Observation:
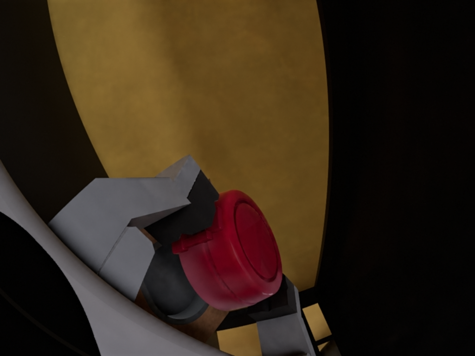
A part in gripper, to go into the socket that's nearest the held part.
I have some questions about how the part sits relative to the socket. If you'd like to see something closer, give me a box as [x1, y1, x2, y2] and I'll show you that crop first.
[10, 76, 290, 356]
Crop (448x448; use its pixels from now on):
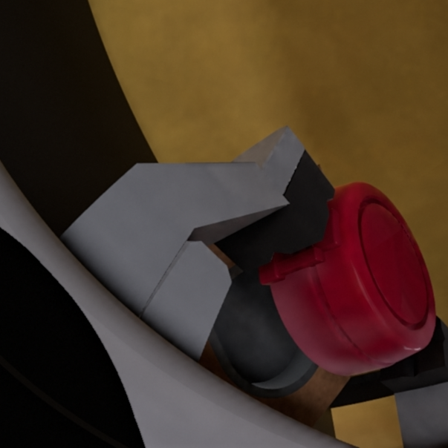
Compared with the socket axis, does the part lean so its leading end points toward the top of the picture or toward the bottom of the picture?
down
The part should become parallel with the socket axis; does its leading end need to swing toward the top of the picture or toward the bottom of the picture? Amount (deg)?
14° up
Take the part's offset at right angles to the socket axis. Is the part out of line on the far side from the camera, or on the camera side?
On the camera side, 14.3 mm.
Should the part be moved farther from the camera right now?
Yes
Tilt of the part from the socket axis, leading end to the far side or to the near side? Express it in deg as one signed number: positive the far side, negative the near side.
-6
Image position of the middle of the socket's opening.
(274, 324)
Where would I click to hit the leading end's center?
(329, 285)
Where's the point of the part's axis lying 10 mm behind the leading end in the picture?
(364, 272)
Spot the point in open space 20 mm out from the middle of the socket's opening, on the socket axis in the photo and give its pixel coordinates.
(317, 327)
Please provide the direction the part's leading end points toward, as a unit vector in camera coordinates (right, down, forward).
[-0.84, 0.45, 0.32]
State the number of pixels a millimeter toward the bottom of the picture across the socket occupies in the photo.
2.9
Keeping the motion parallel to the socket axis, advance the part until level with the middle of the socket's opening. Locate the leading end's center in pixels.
(239, 288)
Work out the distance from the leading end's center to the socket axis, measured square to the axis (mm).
18.4
